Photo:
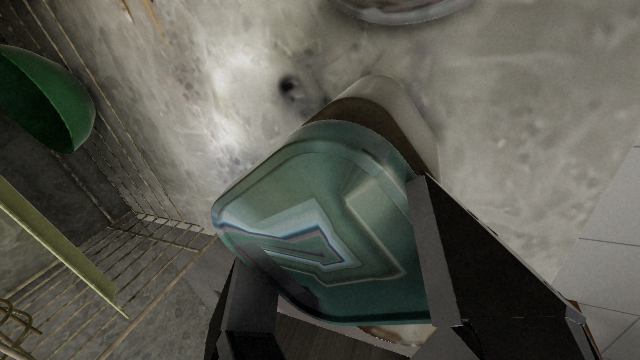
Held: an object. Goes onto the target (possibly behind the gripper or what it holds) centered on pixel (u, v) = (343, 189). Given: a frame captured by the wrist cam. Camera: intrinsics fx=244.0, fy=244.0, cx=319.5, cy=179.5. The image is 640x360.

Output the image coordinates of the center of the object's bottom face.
[331, 236]
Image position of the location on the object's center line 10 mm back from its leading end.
[323, 253]
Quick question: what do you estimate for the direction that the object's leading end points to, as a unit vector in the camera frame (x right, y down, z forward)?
[0.36, -0.56, 0.75]
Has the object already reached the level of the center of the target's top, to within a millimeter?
no
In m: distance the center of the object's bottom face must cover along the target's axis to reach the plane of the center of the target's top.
0.0393 m
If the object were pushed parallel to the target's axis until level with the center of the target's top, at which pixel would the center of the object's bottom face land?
[353, 187]
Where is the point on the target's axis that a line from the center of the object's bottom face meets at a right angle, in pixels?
[319, 237]
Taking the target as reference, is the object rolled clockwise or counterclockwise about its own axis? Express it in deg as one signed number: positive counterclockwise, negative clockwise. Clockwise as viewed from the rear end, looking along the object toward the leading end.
1
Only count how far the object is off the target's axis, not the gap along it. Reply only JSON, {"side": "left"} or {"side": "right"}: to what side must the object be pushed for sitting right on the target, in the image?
{"side": "left"}
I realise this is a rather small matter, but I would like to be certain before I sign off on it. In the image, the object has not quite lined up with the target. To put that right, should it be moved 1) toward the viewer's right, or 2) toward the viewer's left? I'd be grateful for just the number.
2
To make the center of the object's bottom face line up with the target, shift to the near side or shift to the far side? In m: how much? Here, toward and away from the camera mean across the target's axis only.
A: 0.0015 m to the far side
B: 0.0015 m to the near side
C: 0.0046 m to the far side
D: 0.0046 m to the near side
C
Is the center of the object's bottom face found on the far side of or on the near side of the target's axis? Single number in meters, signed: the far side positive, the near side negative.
-0.0046
